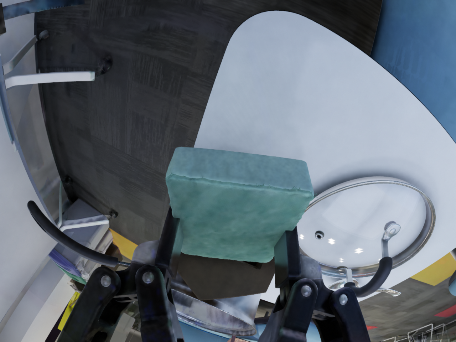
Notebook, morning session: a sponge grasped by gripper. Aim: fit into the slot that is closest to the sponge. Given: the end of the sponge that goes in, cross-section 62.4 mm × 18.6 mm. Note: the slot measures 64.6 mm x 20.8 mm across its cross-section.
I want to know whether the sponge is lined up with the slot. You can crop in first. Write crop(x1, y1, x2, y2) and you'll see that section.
crop(90, 92, 340, 342)
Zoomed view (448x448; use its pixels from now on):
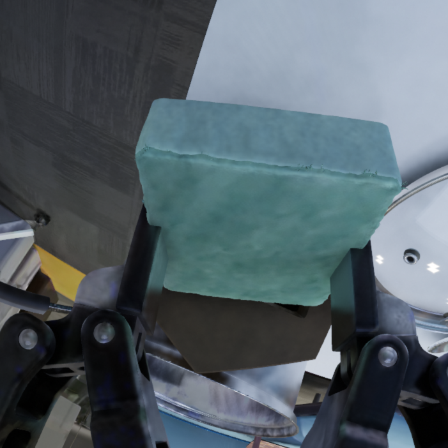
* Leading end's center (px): (244, 281)
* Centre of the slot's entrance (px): (246, 269)
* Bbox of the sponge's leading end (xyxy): [171, 254, 315, 306]
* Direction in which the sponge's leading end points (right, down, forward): [-0.09, 0.68, 0.72]
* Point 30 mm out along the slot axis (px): (252, 274)
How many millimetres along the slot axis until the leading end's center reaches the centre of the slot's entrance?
Hard to tell when looking along the axis: probably 1 to 18 mm. A side view would settle it.
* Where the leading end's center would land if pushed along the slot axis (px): (242, 279)
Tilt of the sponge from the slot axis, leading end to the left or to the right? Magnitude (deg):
1 deg left
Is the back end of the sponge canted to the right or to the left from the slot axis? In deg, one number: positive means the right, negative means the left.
1
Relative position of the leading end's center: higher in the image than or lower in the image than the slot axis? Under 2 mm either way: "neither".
Lower
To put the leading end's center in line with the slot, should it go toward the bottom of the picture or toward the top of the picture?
Up
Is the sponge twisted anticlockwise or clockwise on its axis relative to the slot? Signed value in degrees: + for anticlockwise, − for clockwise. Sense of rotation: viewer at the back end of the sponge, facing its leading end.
18
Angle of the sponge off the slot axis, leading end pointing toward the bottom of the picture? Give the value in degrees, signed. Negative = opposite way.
28
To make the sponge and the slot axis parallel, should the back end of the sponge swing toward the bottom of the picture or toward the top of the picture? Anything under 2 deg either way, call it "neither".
Down
